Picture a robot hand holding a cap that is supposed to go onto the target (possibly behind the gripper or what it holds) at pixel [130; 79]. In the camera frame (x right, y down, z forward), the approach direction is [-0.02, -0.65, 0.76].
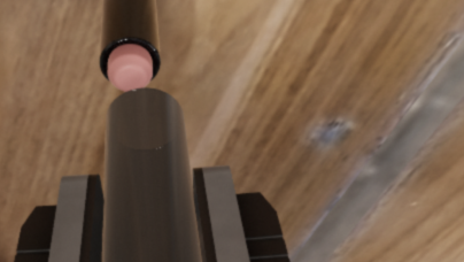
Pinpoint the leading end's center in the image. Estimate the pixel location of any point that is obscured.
(144, 120)
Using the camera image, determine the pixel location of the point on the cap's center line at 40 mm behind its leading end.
(150, 248)
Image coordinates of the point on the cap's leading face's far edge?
(145, 150)
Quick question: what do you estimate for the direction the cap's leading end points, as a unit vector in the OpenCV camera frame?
[-0.02, -0.60, 0.80]
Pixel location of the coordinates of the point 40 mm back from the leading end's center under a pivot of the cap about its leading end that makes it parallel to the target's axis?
(150, 256)
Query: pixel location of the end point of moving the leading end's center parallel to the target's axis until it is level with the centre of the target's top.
(143, 85)
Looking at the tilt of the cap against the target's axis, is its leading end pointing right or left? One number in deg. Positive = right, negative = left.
0
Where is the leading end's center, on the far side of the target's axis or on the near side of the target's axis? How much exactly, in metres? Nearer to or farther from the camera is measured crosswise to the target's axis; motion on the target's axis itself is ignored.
Far side, 0.0021 m
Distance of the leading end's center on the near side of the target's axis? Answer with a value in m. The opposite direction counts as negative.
-0.0021
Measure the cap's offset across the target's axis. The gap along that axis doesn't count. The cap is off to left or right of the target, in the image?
Right
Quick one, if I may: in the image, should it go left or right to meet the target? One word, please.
left
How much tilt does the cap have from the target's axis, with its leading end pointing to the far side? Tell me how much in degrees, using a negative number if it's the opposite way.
4
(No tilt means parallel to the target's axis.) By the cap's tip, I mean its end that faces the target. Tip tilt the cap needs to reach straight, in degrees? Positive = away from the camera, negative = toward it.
-4°
